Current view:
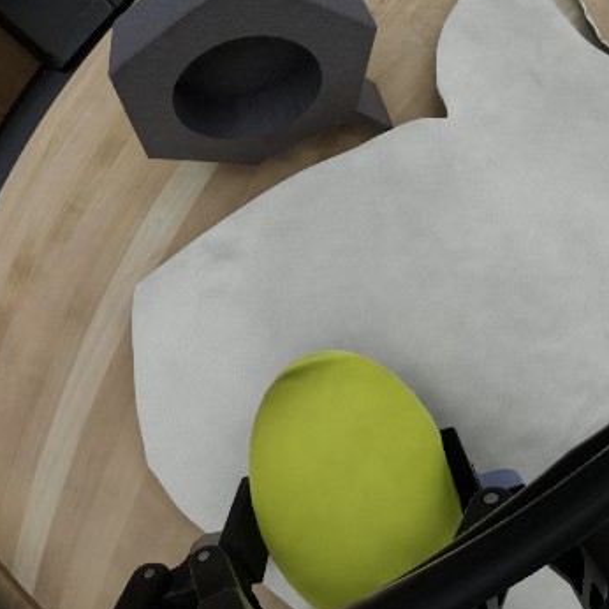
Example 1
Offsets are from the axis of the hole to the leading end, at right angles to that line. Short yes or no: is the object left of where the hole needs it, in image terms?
No
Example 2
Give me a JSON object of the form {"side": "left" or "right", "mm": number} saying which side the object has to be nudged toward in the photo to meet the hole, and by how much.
{"side": "left", "mm": 1.1}
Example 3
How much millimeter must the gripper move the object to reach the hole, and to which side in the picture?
1.1 mm to the left
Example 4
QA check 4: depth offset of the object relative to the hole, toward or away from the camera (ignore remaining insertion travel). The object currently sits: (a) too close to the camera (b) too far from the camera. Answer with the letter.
b
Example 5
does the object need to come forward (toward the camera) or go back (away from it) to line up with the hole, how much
forward, 14.1 mm
